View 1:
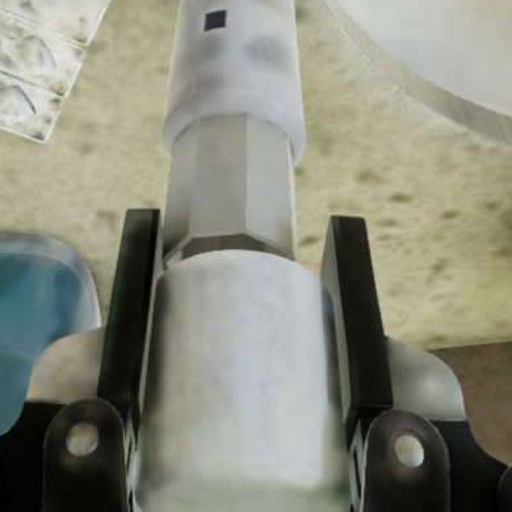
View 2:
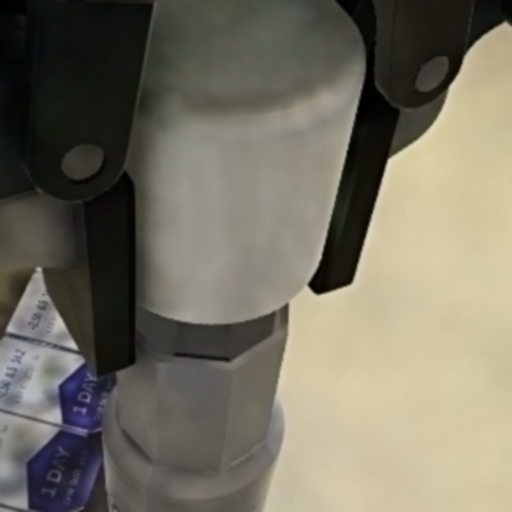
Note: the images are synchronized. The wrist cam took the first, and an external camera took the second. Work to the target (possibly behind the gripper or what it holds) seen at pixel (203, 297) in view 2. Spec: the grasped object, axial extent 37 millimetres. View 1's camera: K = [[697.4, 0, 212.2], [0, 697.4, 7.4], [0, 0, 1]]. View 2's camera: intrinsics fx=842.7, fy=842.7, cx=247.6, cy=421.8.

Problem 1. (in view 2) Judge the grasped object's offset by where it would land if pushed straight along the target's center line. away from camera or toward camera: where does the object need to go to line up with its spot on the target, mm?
toward camera, 4.4 mm
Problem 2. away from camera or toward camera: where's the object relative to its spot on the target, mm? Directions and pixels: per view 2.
away from camera, 4.4 mm
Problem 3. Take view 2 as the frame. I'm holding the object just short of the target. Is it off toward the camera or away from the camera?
It's off away from the camera.
